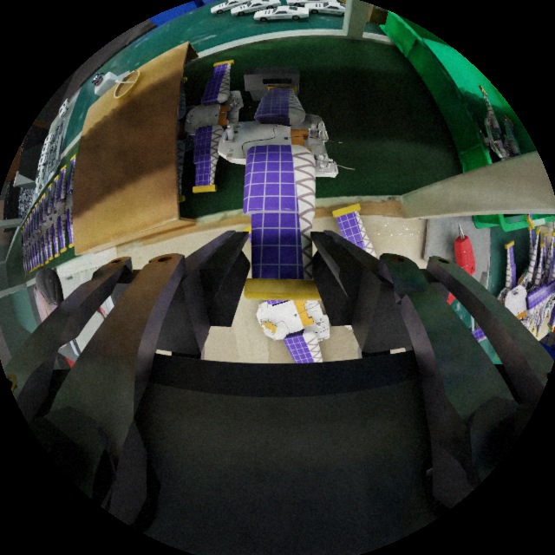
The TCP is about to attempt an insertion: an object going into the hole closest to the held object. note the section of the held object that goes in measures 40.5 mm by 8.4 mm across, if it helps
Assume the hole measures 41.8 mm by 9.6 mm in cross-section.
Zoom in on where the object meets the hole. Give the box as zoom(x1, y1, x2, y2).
zoom(220, 60, 320, 160)
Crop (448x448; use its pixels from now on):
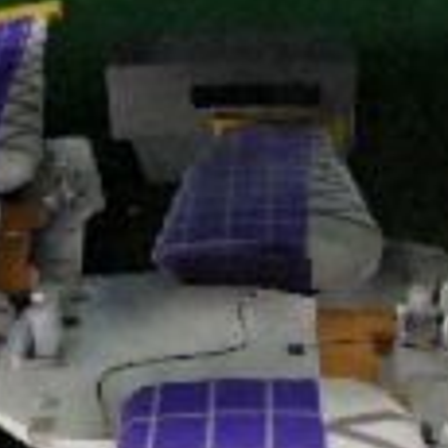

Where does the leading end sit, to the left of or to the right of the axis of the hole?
right

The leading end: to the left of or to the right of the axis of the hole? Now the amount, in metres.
0.005 m right

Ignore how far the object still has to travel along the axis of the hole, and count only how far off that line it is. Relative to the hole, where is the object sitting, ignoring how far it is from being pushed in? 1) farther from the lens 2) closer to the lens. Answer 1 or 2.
1

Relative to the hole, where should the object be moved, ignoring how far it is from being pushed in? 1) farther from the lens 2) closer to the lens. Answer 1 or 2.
2

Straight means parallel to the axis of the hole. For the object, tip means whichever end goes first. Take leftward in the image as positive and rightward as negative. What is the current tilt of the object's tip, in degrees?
-3°

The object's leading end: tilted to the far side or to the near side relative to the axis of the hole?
far side

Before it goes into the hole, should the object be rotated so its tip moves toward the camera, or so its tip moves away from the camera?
It should be rotated so its tip moves toward the camera.
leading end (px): (277, 122)
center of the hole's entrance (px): (256, 94)
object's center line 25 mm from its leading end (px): (278, 143)
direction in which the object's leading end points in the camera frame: [0.01, -0.95, 0.31]
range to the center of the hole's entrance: 33.9 cm

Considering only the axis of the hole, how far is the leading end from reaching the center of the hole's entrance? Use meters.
Unclear from this far: roughly 0.000 to 0.023 m. A closer look would settle it.
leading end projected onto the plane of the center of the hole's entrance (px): (274, 109)
